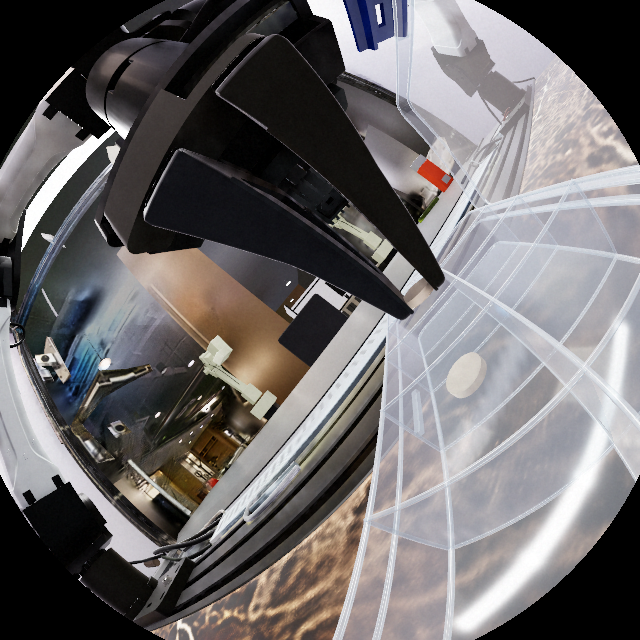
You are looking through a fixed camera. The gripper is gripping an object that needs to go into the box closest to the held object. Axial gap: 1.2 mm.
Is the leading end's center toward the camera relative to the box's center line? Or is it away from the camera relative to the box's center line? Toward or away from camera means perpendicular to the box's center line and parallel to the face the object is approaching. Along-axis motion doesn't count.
Toward
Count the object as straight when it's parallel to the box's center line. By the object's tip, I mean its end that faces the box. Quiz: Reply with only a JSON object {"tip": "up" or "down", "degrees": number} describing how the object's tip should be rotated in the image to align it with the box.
{"tip": "up", "degrees": 6}
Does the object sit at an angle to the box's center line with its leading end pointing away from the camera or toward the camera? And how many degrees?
Away, 2 degrees
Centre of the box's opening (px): (416, 308)
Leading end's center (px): (423, 298)
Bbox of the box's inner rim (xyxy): [386, 268, 455, 356]
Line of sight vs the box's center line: 76 degrees
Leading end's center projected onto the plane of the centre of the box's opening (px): (426, 301)
